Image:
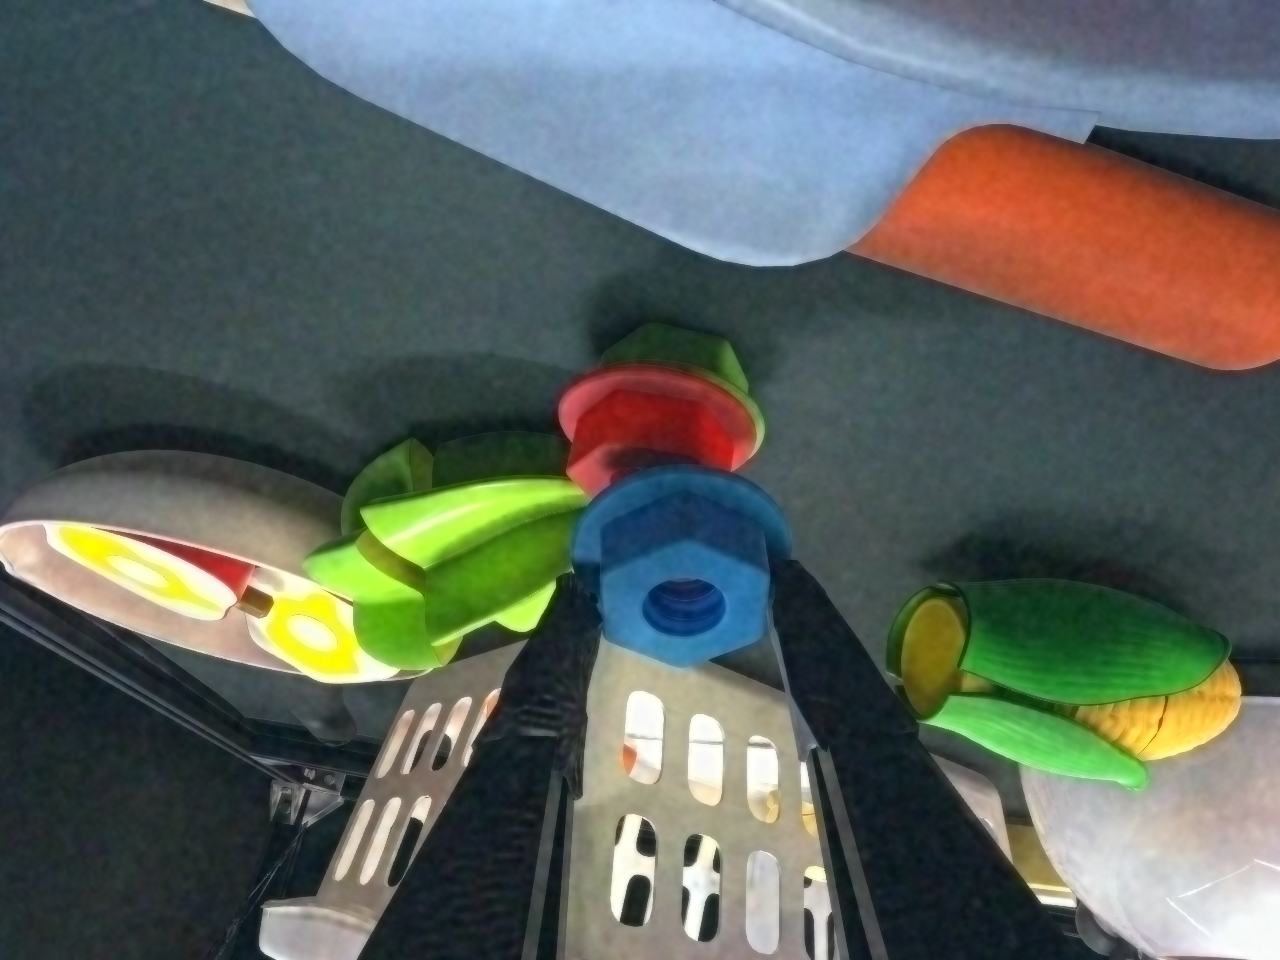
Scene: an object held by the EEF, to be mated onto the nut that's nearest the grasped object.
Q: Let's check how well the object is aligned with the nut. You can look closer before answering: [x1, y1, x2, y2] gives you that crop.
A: [470, 250, 940, 720]
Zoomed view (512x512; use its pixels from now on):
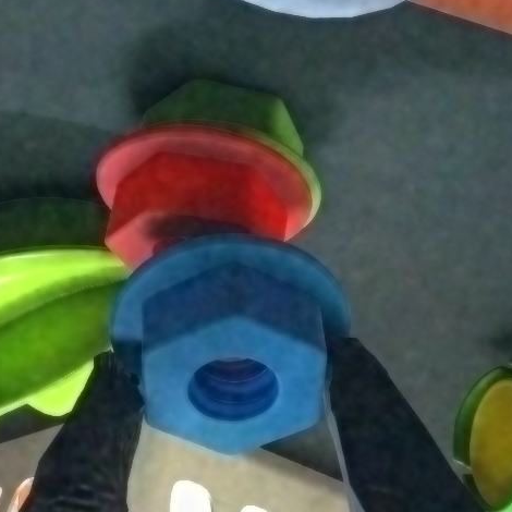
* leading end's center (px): (229, 324)
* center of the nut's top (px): (190, 258)
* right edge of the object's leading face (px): (346, 334)
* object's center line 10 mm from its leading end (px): (232, 374)
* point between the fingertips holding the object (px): (229, 349)
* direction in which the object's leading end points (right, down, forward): [-0.01, -0.62, 0.79]
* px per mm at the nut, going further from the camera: 3.1
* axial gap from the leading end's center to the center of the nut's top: 11.1 mm
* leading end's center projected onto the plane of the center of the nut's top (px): (239, 257)
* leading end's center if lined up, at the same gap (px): (178, 324)
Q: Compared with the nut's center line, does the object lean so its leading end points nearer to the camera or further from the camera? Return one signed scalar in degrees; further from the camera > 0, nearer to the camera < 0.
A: 24
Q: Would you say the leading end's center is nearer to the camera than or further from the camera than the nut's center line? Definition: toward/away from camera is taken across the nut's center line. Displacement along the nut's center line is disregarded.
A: nearer
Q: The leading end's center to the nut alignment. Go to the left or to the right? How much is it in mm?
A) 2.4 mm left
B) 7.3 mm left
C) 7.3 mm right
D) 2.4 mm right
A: B
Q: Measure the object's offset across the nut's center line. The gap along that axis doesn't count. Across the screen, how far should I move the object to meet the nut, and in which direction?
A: 7.3 mm to the left
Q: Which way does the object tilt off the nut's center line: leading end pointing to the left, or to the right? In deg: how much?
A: 8° left
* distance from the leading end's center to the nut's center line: 7.9 mm
